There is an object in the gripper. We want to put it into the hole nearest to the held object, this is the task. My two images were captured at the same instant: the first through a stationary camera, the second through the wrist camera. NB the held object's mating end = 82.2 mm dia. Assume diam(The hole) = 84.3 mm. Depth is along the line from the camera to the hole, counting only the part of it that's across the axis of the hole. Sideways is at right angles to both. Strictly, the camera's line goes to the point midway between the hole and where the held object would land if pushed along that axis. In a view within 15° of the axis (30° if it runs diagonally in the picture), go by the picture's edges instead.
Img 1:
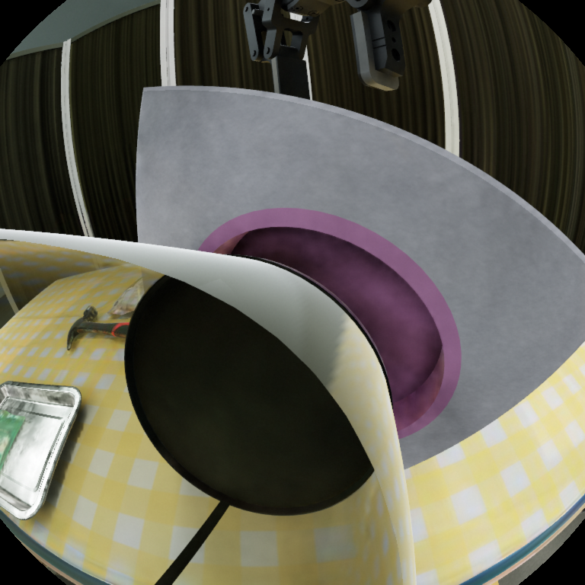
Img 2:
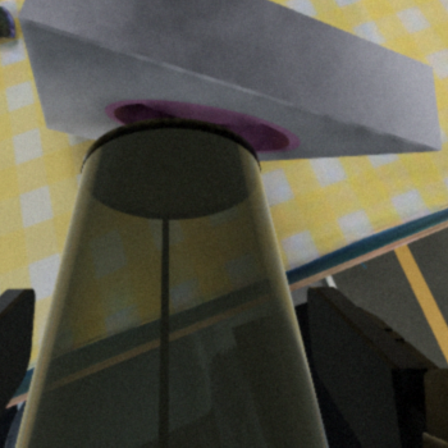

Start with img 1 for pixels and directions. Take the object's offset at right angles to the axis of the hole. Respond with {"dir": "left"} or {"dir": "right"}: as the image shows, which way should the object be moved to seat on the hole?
{"dir": "right"}

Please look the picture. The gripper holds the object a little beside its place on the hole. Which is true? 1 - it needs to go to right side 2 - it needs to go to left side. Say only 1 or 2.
1

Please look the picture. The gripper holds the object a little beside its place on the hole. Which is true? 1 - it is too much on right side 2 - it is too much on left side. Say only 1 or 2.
2

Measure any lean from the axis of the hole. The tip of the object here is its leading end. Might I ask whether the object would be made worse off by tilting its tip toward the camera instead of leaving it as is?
No

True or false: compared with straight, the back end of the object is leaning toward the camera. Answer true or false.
true

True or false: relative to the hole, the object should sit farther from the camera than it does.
False
